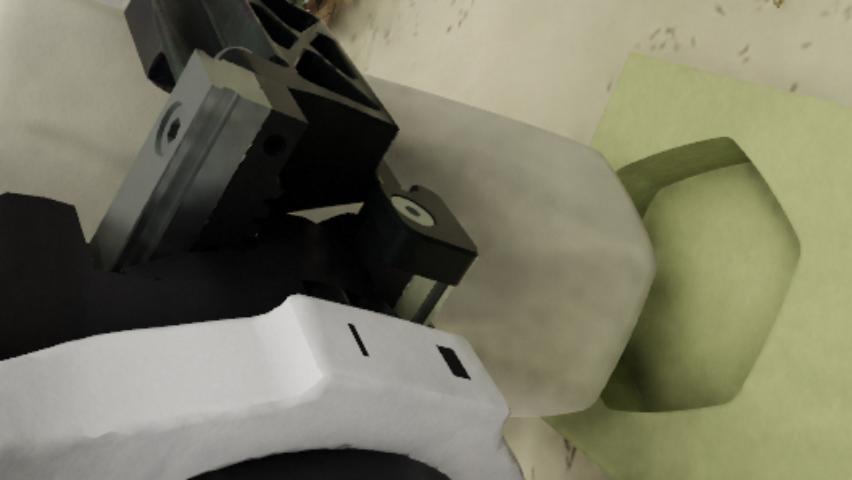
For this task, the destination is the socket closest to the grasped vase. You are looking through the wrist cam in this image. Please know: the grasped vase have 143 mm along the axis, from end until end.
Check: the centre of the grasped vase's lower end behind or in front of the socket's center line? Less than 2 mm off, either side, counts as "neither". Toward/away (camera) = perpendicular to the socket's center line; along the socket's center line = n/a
behind
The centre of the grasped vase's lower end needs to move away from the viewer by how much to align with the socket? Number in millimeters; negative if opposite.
-22.2
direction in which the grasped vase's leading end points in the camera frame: [0.69, 0.28, 0.67]
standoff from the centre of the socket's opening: 19.8 mm
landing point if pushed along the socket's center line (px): (594, 300)
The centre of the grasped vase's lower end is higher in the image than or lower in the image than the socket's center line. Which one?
lower
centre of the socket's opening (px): (667, 273)
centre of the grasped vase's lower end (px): (542, 283)
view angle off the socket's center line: 41 deg
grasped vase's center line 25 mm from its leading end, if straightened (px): (469, 260)
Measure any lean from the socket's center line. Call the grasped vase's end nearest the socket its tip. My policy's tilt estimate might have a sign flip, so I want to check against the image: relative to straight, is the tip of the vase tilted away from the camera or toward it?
The tip is tilted away from the camera.
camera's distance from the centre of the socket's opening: 23.8 cm
